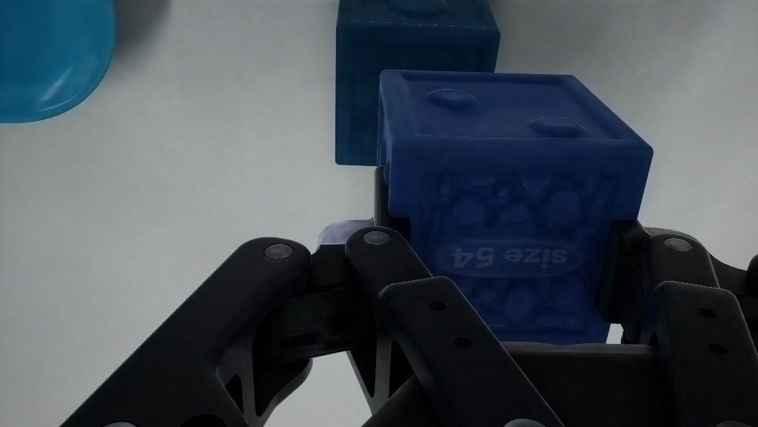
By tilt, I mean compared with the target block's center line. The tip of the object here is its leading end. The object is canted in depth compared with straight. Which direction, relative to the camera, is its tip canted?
Away from the camera
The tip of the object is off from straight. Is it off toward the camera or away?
away
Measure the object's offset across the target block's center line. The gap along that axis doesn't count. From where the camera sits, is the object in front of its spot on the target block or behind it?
in front
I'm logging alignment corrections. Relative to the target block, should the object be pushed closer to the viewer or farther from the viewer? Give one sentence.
It should be pushed farther from the viewer.
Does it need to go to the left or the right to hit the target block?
left
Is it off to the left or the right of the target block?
right
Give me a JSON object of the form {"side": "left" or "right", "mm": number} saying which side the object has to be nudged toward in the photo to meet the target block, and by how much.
{"side": "left", "mm": 14.2}
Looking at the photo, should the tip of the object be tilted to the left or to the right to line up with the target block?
To the right.
